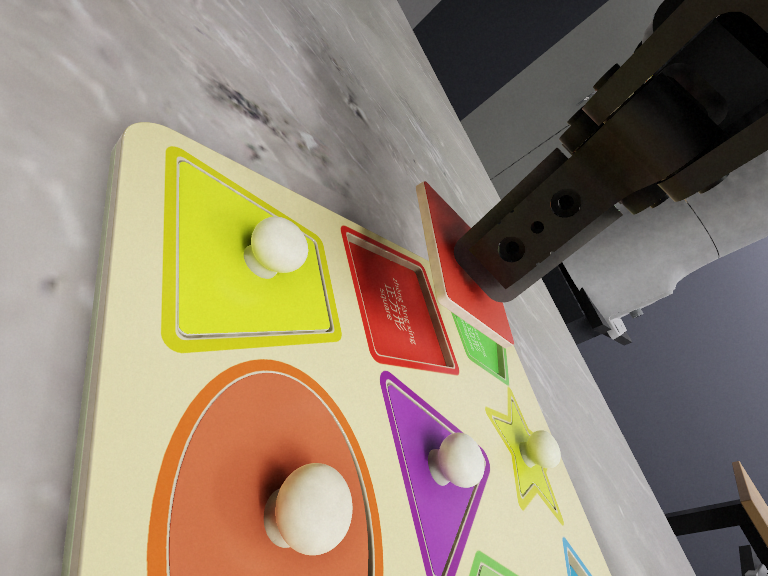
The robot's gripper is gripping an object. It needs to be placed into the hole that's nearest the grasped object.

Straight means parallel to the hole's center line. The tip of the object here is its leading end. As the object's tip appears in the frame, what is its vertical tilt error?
Tip tilted up
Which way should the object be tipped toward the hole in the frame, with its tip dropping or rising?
dropping
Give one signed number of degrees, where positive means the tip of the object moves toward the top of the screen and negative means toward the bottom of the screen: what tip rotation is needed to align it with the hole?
-5.4
